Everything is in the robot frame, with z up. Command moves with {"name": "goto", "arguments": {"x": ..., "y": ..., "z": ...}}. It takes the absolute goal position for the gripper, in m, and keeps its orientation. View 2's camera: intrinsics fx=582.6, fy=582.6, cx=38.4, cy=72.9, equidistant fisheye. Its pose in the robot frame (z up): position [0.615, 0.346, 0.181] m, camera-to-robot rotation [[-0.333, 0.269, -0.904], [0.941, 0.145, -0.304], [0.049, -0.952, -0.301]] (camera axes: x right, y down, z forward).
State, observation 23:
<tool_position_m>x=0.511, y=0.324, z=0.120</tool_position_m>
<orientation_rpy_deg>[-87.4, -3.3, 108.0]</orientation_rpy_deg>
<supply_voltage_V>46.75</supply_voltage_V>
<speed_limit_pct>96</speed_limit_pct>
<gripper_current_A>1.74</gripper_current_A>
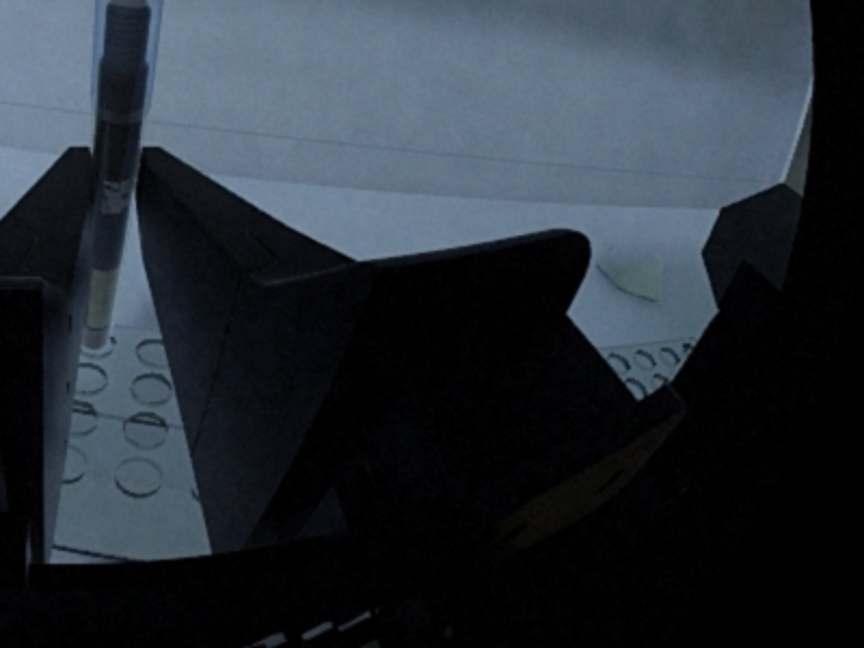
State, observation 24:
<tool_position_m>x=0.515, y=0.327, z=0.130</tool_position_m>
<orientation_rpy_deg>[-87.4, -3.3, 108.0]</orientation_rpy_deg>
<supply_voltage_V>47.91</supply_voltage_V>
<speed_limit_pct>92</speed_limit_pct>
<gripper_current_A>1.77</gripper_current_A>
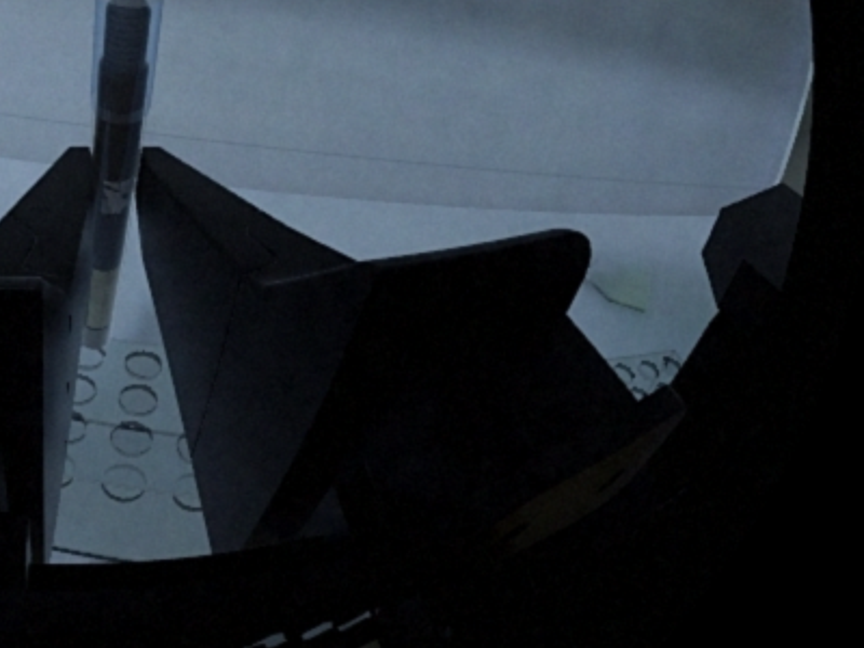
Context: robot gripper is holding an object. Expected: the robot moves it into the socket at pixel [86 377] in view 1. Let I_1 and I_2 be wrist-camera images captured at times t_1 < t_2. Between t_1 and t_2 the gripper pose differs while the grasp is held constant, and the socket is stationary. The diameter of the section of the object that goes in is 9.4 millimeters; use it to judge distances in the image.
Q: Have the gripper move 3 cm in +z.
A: {"name": "goto", "arguments": {"x": 0.515, "y": 0.327, "z": 0.160}}
